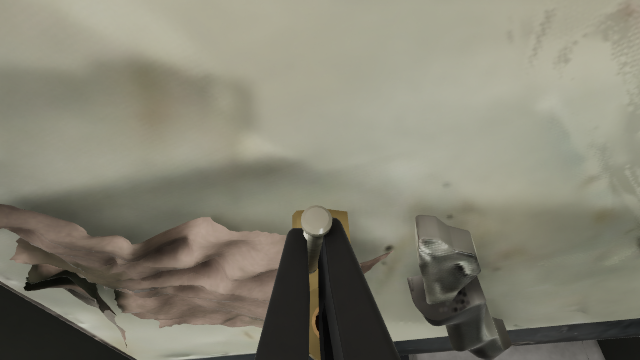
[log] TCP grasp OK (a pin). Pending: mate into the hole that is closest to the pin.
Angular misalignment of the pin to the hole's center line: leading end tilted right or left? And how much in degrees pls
Left, 1°
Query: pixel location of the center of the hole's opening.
(331, 321)
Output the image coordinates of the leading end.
(309, 267)
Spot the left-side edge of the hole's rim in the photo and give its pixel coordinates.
(315, 321)
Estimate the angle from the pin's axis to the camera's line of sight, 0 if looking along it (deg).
17°
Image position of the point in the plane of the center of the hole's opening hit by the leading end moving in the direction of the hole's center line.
(306, 283)
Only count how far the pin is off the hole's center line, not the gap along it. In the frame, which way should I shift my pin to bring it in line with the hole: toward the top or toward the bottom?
bottom
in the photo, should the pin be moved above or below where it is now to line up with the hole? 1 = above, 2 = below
2
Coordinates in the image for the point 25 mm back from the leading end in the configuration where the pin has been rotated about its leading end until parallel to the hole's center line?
(312, 240)
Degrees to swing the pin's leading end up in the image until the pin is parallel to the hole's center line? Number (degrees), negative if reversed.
6
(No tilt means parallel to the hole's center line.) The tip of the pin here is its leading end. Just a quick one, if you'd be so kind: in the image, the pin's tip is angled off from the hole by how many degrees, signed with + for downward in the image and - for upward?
+6°
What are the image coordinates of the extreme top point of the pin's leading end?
(309, 258)
